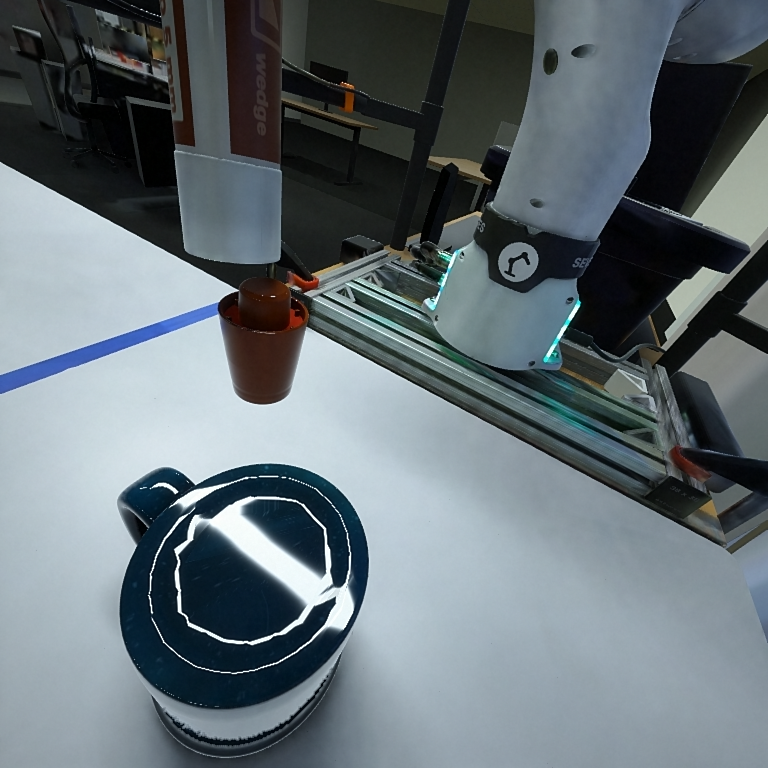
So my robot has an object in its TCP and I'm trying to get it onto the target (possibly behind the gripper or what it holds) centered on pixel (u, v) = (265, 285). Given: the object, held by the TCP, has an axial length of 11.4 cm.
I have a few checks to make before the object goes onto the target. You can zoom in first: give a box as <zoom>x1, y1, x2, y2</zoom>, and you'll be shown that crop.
<zoom>60, 0, 440, 380</zoom>
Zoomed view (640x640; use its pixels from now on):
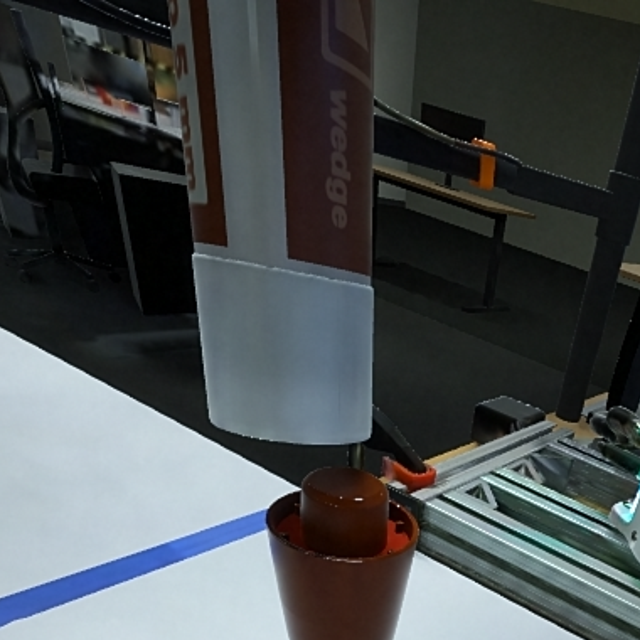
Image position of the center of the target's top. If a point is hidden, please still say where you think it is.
(346, 481)
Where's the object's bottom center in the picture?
(294, 428)
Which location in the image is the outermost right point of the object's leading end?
(371, 436)
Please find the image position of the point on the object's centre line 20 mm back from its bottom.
(285, 232)
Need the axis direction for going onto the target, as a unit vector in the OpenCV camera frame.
[-0.23, 0.76, 0.61]
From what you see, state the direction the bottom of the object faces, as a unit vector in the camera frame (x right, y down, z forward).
[-0.16, 0.87, 0.47]
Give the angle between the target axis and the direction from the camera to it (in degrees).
64
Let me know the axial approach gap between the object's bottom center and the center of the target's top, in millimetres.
4
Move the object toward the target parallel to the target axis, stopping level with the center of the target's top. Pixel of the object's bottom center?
(295, 458)
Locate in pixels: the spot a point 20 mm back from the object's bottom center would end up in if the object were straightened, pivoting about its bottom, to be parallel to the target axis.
(288, 235)
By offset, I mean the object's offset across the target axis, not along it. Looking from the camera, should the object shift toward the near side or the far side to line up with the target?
Near side
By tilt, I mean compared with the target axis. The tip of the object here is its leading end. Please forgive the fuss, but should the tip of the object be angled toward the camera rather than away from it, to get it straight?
No
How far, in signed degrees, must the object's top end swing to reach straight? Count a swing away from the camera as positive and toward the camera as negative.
-11°
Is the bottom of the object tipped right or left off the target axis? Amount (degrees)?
1° right
